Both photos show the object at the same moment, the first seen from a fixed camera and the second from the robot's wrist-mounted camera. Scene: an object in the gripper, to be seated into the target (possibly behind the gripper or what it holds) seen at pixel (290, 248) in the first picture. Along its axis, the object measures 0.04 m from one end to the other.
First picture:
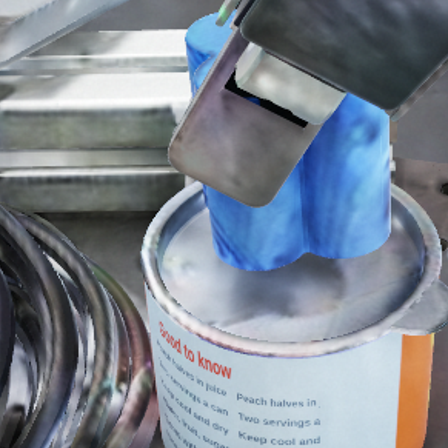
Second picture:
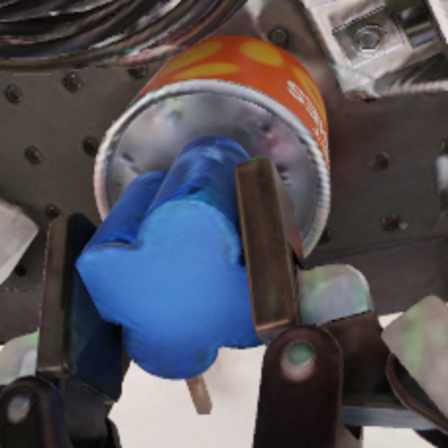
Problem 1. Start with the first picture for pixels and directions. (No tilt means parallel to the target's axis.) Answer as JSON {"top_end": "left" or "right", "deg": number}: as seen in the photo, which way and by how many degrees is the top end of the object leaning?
{"top_end": "left", "deg": 3.6}
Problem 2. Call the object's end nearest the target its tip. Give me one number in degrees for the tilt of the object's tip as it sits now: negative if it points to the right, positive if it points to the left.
-3.6°
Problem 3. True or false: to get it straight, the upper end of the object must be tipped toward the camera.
True
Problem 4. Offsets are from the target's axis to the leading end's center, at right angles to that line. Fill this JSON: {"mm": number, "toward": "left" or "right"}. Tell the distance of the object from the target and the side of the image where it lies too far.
{"mm": 1.1, "toward": "right"}
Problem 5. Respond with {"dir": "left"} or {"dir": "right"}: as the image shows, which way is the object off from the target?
{"dir": "right"}
